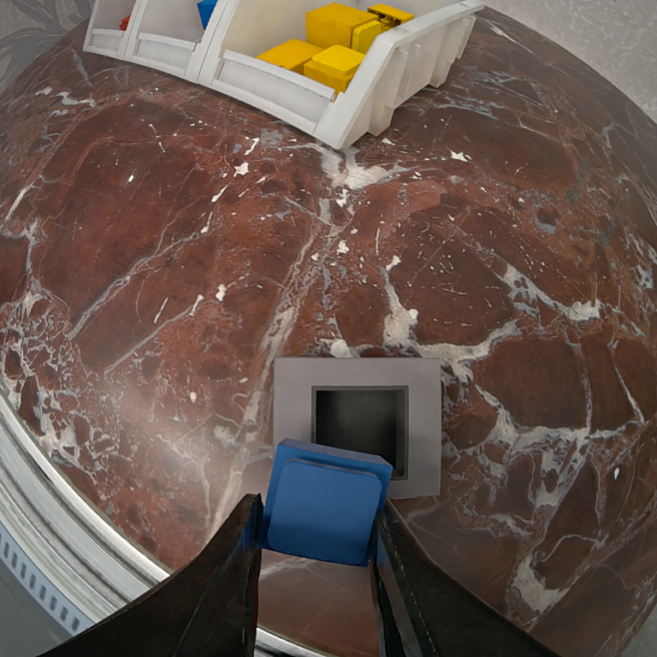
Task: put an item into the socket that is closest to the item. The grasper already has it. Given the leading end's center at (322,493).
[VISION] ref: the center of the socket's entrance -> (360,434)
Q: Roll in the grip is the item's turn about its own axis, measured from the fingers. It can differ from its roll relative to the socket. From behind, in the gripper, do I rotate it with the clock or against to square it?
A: against
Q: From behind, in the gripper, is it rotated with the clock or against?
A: with
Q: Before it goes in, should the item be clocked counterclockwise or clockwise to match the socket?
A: counterclockwise
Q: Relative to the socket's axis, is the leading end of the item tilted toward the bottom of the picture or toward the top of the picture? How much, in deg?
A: 1.5° down
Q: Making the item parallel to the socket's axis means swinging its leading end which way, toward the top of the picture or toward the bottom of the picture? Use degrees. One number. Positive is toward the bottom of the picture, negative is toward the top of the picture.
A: -1.5
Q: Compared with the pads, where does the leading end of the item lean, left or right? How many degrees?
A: 0.5° right
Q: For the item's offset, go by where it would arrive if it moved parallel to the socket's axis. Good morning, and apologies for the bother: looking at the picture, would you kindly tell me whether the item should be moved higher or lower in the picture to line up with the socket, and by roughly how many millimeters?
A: Higher, by 18.3 mm
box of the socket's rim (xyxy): [314, 389, 404, 478]
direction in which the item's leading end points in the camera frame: [-0.03, 0.24, 0.97]
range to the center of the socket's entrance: 12.1 cm
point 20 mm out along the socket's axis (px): (368,441)
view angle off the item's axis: 15.3°
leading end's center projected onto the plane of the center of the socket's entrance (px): (322,483)
